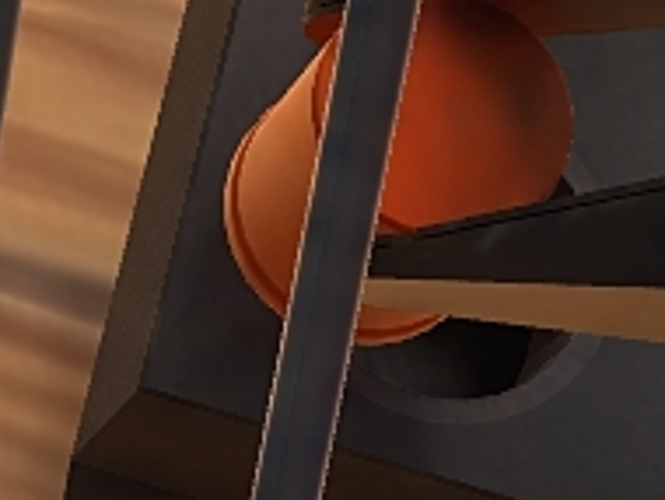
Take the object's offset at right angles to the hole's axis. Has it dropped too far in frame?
No
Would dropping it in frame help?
Yes
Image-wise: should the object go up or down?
Down
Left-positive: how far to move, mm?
-7.5 mm
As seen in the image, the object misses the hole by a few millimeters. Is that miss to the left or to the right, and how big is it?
To the left, 7.5 mm
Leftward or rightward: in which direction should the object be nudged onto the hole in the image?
Rightward
